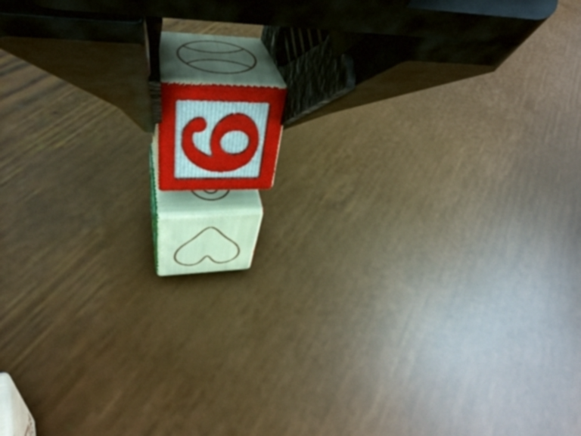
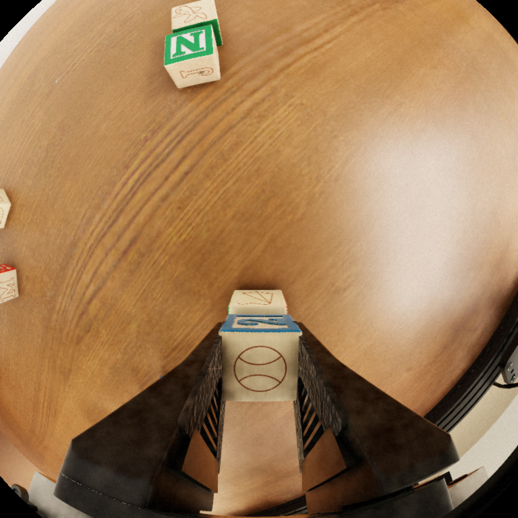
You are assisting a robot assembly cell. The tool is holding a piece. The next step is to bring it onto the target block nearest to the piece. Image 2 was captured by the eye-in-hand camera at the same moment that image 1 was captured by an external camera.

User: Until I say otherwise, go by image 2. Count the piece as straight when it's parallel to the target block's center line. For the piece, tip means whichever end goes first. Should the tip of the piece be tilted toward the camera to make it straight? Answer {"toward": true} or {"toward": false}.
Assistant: {"toward": true}
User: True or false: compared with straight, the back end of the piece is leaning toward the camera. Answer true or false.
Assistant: true
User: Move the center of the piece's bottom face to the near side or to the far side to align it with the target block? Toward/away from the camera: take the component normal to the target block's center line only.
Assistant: Near side
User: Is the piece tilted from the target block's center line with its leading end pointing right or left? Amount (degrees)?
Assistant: 1° left
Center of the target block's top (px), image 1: (205, 174)
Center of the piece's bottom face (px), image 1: (209, 160)
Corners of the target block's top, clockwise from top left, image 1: (149, 139), (246, 139), (265, 210), (155, 216)
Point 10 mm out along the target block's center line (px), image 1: (208, 149)
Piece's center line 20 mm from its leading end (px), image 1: (214, 94)
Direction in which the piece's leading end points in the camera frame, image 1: [-0.16, 0.77, 0.62]
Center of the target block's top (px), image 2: (258, 333)
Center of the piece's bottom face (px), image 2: (258, 343)
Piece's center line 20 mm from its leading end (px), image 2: (259, 359)
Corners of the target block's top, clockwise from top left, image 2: (227, 306), (288, 306), (286, 357), (230, 357)
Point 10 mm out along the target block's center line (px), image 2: (258, 343)
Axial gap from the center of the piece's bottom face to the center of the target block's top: 7 mm
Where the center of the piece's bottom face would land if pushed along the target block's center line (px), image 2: (258, 336)
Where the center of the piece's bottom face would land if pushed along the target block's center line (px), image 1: (207, 178)
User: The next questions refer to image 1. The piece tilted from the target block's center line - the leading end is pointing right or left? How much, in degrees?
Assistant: 1° right
